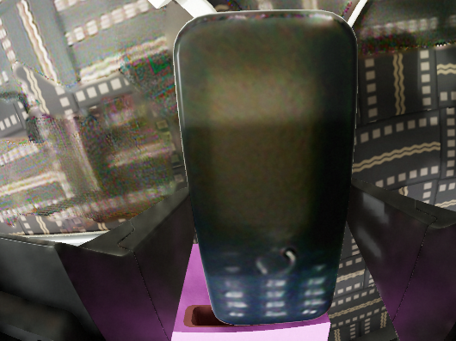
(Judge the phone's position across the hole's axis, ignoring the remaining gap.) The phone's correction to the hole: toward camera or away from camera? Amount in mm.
Away from camera, 3.1 mm.
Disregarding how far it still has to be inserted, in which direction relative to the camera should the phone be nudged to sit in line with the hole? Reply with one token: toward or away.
away
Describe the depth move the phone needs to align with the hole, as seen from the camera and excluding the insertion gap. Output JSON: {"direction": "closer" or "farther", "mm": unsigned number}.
{"direction": "farther", "mm": 3.1}
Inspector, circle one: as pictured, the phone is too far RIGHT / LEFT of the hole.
Right
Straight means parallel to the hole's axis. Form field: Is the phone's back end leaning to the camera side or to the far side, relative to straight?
The back end leans 2° to the camera side.
